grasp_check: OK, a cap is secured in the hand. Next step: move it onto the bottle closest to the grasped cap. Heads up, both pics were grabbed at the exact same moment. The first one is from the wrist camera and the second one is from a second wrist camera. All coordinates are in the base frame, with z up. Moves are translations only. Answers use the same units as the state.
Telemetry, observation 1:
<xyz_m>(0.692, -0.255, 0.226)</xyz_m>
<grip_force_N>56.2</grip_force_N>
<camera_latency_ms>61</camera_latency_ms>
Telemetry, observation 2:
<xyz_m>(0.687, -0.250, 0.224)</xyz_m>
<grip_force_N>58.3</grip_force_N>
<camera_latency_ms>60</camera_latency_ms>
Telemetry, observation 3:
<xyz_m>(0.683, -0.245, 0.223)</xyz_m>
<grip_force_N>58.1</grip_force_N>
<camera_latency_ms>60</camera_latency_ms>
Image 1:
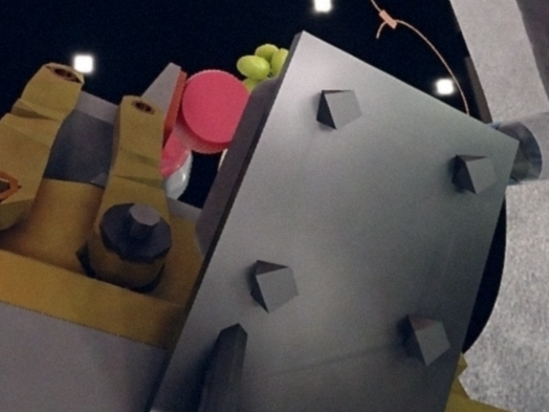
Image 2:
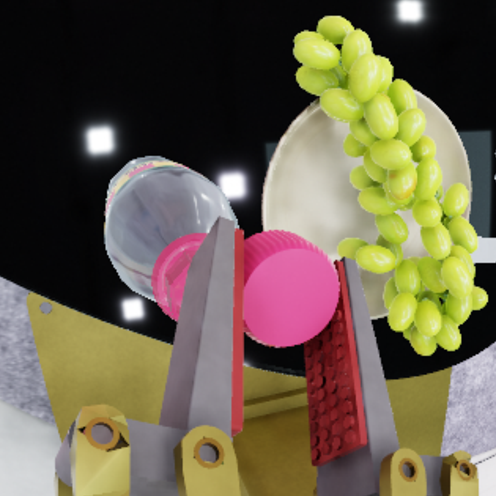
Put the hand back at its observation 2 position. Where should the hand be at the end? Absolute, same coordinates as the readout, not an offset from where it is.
(0.687, -0.250, 0.224)
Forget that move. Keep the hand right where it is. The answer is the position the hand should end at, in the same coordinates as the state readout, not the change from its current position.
(0.683, -0.245, 0.223)
